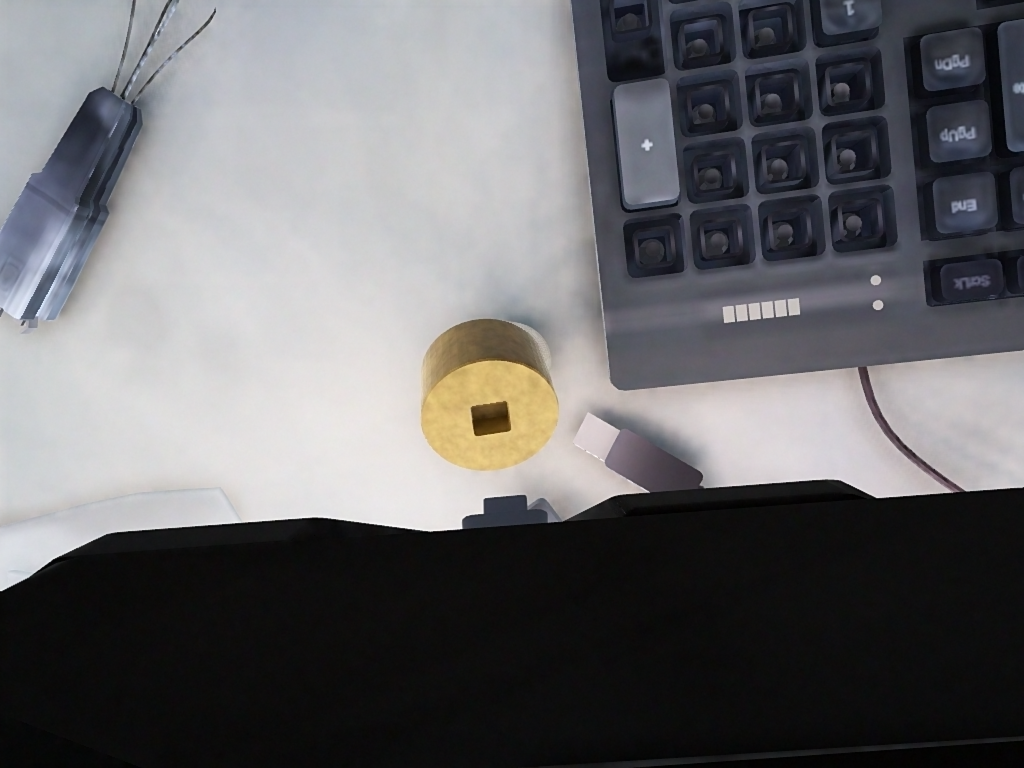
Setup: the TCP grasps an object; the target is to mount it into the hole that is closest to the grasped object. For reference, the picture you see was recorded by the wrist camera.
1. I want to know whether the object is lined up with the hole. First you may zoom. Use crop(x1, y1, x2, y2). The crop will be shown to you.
crop(410, 330, 680, 600)
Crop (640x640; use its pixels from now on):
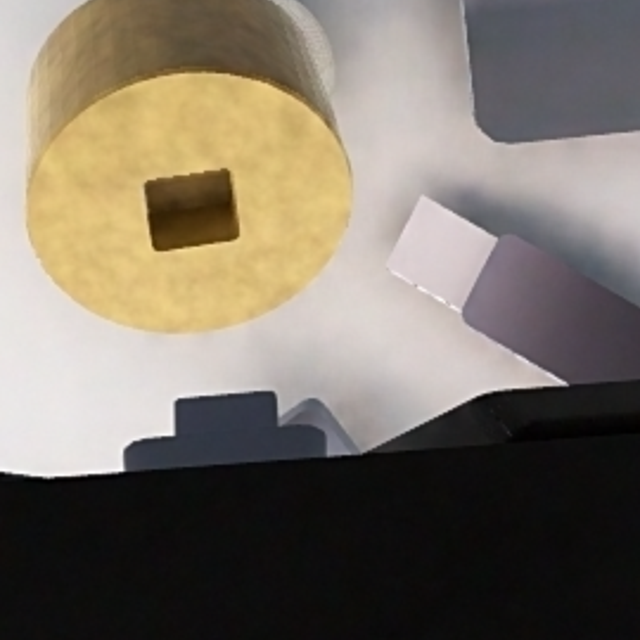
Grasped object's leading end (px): (228, 424)
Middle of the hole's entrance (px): (191, 211)
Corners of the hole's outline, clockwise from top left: (140, 181), (232, 167), (241, 239), (152, 253)
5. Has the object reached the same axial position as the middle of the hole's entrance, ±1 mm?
No
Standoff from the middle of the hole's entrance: 34.8 mm
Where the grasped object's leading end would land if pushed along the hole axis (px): (189, 184)
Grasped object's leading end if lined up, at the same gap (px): (230, 453)
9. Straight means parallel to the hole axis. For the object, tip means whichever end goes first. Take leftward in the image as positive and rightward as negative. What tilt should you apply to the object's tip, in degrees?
5°
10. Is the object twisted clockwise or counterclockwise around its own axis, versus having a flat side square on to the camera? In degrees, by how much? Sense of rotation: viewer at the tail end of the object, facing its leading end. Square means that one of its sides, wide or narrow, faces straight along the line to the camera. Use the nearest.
3° counterclockwise
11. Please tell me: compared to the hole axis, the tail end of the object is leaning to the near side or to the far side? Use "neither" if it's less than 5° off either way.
Far side
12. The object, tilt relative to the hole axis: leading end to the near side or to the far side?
Near side
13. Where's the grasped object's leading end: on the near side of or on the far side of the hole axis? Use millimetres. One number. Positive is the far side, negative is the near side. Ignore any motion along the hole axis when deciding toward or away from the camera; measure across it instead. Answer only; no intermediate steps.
-3.5
